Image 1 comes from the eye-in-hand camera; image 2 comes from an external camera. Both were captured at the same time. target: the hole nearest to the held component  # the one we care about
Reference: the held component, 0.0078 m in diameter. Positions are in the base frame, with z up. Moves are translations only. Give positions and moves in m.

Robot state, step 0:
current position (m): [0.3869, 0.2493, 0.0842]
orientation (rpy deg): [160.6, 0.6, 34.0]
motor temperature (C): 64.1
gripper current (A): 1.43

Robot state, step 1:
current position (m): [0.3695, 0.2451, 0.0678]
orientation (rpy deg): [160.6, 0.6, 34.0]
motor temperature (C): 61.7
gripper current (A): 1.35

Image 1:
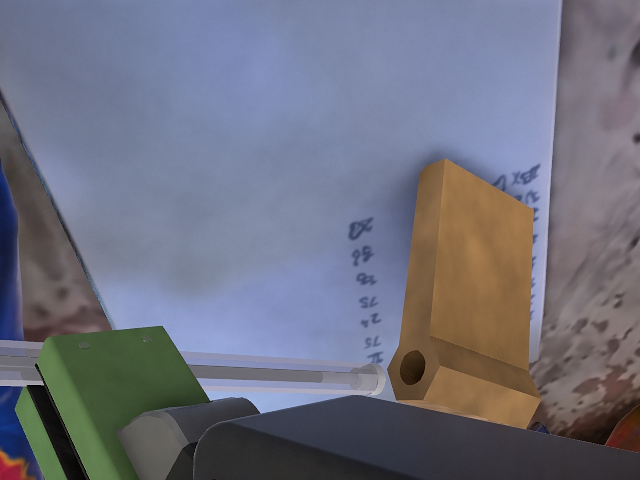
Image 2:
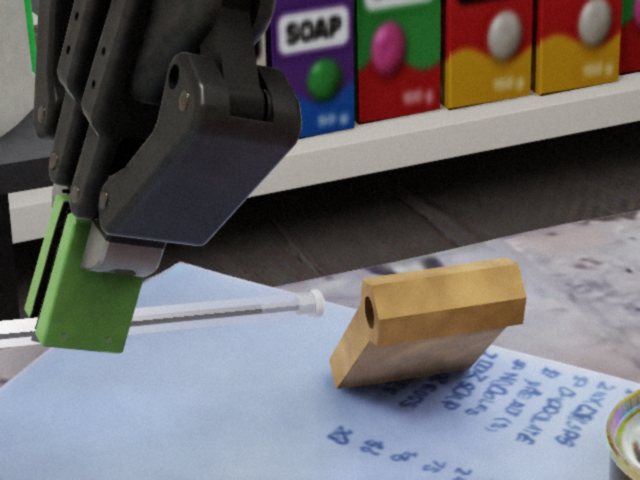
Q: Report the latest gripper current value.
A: 1.35 A
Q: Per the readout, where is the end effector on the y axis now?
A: 0.2451 m
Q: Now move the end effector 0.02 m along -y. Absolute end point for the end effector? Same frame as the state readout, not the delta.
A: [0.3695, 0.2251, 0.0678]
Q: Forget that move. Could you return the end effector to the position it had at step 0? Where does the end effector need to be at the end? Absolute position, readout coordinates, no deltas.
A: [0.3869, 0.2493, 0.0842]
